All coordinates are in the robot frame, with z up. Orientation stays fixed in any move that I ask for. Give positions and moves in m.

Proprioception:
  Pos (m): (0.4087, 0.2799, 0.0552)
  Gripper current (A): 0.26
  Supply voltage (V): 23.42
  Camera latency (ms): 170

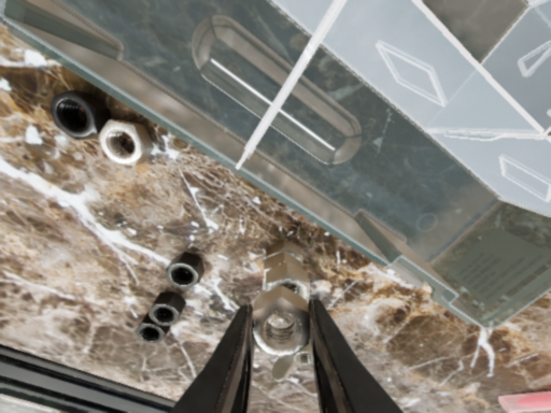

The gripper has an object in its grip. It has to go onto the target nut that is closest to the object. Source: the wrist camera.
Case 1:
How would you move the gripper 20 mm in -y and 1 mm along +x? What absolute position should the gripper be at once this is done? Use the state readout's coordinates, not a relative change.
(0.4097, 0.2599, 0.0552)
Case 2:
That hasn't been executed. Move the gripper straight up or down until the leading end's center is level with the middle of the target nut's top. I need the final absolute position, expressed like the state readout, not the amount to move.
(0.4087, 0.2799, 0.0407)
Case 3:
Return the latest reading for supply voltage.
23.42 V
